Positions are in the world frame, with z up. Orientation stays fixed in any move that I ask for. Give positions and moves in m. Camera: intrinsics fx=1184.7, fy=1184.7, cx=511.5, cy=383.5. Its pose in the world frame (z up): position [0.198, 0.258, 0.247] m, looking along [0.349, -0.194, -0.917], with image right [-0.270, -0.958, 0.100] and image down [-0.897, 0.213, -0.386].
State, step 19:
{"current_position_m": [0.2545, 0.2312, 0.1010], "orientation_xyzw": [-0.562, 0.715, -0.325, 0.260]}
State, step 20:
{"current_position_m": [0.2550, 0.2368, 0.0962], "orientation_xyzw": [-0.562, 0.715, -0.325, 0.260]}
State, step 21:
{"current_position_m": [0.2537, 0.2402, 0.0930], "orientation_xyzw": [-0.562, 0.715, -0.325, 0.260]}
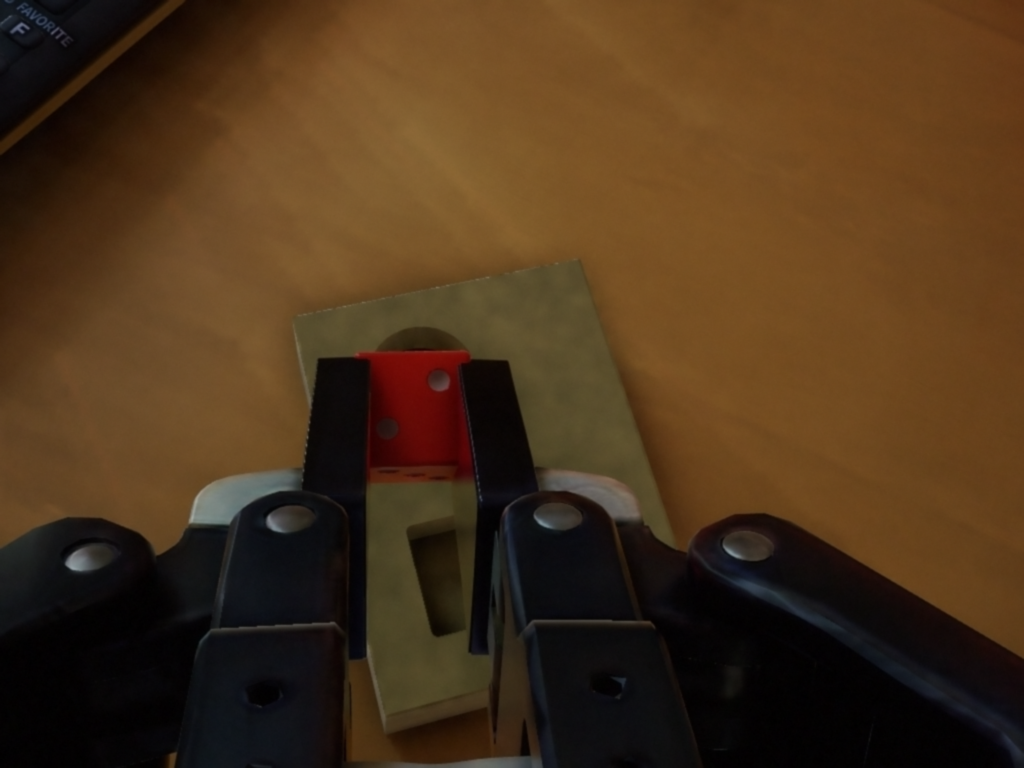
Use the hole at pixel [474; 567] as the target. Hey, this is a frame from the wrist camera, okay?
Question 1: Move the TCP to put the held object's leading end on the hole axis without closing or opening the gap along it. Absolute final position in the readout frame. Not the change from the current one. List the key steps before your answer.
Now at [0.2537, 0.2402, 0.0930]
Move by [-0.0146, -0.0077, 0.0000]
x: 0.2537 - 0.0146 = 0.2391
y: 0.2402 - 0.0077 = 0.2325
z: 0.0930 + 0.0000 = 0.0930
=> [0.2391, 0.2325, 0.0930]
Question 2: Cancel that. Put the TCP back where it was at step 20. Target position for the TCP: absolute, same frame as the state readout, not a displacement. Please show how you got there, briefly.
Now at [0.2537, 0.2402, 0.0930]
Move by [0.0013, -0.0034, 0.0032]
x: 0.2537 + 0.0013 = 0.2550
y: 0.2402 - 0.0034 = 0.2368
z: 0.0930 + 0.0032 = 0.0962
=> [0.2550, 0.2368, 0.0962]
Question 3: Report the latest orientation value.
[-0.562, 0.715, -0.325, 0.260]
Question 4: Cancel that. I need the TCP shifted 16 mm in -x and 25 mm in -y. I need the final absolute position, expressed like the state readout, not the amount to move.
[0.2377, 0.2152, 0.0930]
